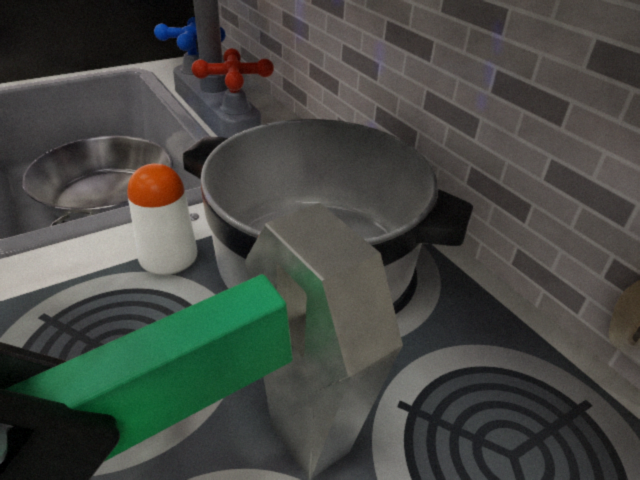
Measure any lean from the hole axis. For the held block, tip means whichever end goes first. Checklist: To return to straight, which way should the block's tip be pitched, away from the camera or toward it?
The tip should be pitched 7° away from the camera.
